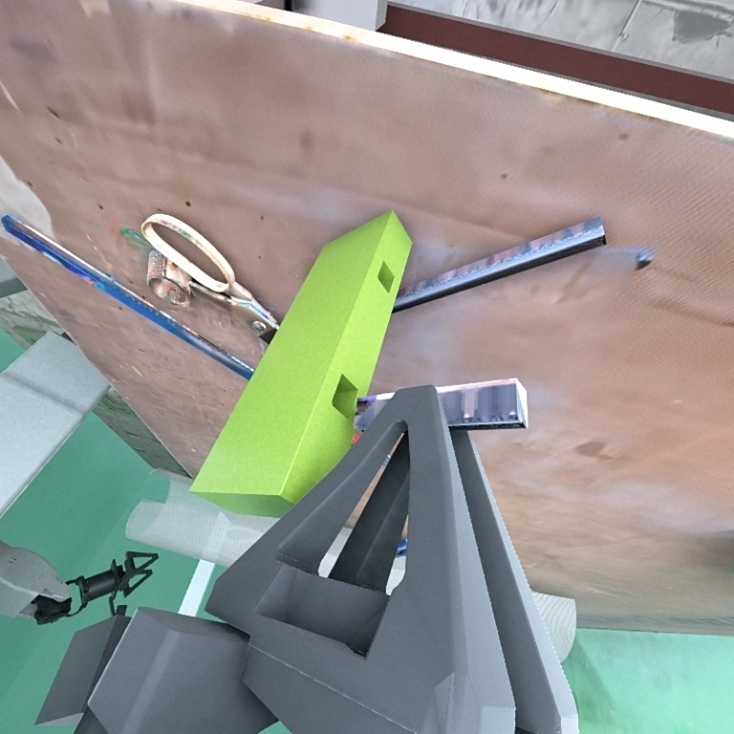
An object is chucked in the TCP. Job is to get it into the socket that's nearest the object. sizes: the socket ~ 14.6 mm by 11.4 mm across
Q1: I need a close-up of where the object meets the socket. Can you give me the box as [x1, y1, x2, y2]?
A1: [320, 340, 510, 530]
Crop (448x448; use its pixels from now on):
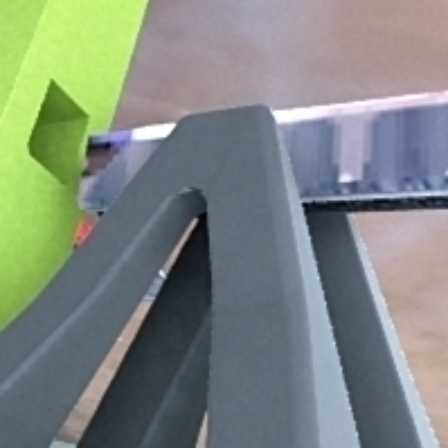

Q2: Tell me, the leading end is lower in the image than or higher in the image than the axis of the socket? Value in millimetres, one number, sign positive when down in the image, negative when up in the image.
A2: 8.6

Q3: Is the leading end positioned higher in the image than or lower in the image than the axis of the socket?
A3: Lower

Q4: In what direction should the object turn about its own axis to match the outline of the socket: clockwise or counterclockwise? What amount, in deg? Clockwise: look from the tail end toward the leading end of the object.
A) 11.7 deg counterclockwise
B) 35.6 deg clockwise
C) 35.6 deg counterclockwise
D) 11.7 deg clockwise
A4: D

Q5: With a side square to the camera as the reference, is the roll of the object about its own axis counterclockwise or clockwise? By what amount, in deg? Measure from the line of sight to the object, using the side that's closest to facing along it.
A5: 23.6 deg clockwise

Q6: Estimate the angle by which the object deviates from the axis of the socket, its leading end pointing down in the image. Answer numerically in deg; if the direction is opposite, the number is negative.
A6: -0.9

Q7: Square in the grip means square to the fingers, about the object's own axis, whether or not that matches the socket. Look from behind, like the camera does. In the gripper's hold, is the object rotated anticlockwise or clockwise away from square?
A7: It's rotated anticlockwise by 10.2 degrees.

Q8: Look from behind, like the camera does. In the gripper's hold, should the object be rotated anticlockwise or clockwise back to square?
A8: It should be rotated clockwise by 10.2 degrees.

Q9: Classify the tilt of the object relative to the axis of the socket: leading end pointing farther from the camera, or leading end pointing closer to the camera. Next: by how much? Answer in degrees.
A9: 1.3 deg farther
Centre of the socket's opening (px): [59, 132]
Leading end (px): [100, 180]
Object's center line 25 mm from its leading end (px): [238, 165]
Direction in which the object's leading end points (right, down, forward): [-0.78, 0.17, 0.60]
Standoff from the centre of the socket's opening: 7.6 mm
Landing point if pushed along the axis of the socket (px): [64, 184]
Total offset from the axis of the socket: 8.6 mm
